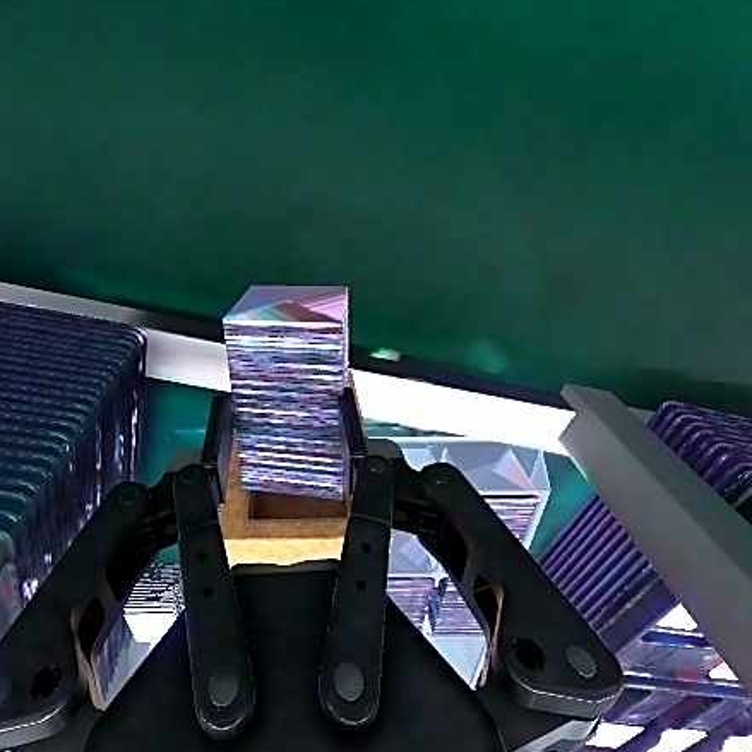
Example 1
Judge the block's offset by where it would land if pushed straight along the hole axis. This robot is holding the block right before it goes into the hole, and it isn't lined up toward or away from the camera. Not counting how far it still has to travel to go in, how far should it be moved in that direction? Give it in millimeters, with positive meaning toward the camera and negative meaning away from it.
+5 mm
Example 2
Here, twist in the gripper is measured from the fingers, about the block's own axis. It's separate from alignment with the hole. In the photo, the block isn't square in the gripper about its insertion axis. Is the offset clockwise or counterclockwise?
Clockwise
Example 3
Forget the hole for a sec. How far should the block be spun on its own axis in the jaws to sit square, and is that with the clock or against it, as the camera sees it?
12 degrees against the clock
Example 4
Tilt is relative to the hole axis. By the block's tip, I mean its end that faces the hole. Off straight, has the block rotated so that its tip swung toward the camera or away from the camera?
Toward the camera
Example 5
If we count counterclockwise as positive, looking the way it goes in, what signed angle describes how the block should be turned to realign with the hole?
11°
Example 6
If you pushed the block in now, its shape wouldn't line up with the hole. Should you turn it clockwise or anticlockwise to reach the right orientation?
Turn it anticlockwise.
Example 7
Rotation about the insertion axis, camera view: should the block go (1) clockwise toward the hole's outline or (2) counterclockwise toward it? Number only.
2
